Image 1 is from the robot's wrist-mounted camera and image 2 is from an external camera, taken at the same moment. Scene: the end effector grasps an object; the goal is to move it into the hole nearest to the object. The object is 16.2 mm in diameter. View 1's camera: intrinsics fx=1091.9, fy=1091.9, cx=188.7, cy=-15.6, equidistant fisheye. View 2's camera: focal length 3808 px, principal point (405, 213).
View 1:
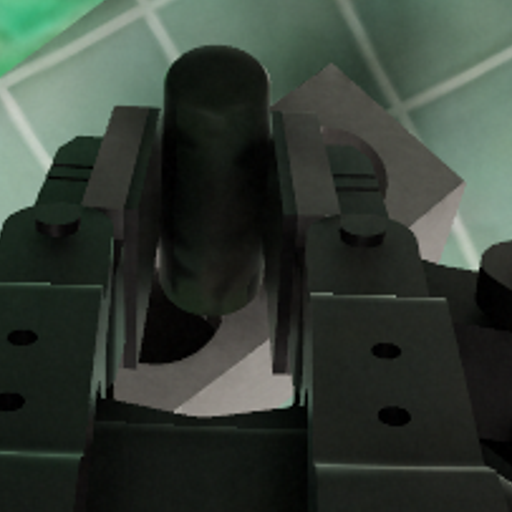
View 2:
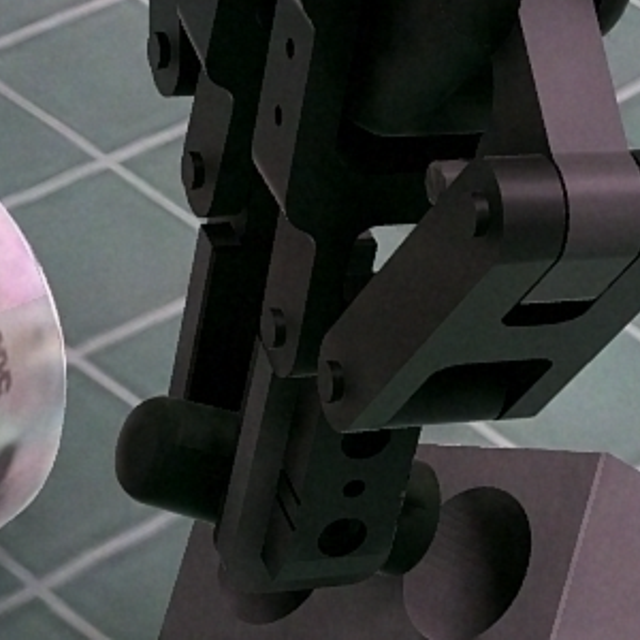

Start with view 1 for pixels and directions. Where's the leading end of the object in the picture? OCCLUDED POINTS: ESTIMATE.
(210, 275)
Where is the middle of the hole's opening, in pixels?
(156, 302)
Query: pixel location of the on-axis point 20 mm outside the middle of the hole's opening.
(149, 244)
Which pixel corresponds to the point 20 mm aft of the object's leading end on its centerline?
(213, 189)
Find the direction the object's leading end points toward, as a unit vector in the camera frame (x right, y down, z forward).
[0.00, 0.80, 0.60]
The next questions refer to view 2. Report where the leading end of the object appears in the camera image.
(402, 516)
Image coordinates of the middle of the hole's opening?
(466, 564)
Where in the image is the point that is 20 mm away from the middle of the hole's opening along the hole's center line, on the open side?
(367, 512)
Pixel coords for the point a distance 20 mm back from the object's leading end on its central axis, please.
(282, 484)
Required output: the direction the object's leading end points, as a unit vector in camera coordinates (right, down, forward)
[0.78, 0.26, 0.57]
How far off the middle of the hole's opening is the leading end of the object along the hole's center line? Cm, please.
0.60 cm
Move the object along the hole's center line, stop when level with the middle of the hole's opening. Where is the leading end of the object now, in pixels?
(431, 532)
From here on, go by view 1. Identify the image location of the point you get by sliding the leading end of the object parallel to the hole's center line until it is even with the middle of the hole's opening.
(211, 291)
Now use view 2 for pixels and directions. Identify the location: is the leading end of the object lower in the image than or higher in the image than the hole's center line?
higher
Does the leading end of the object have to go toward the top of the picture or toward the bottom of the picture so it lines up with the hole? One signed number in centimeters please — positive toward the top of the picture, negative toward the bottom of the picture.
-0.16
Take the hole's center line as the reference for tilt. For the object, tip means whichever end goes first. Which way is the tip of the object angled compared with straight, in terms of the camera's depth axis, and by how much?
Toward the camera, 6°
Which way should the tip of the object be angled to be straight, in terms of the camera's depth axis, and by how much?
Away from the camera, 6°
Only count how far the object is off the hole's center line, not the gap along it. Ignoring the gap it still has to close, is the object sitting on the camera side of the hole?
No
